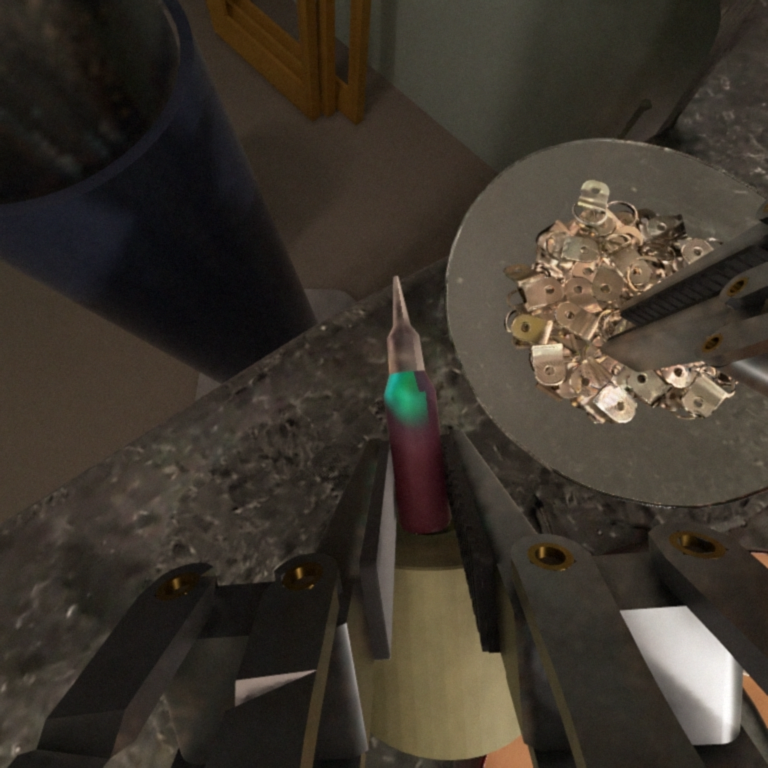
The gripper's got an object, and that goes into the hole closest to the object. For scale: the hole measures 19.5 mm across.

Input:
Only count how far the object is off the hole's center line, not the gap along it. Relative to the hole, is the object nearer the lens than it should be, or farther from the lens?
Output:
Nearer
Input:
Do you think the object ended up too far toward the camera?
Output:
Yes
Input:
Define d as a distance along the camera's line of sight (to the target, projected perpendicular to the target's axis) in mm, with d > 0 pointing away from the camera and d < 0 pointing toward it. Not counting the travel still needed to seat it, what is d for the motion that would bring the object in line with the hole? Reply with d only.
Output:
8.8
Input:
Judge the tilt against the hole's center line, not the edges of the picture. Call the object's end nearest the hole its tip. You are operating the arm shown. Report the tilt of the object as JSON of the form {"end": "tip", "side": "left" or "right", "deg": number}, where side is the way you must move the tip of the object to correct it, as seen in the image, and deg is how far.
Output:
{"end": "tip", "side": "left", "deg": 3}
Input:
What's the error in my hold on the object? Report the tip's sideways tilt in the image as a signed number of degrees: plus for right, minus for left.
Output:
3°
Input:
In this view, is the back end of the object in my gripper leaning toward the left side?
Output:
Yes
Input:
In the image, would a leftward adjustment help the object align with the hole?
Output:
No
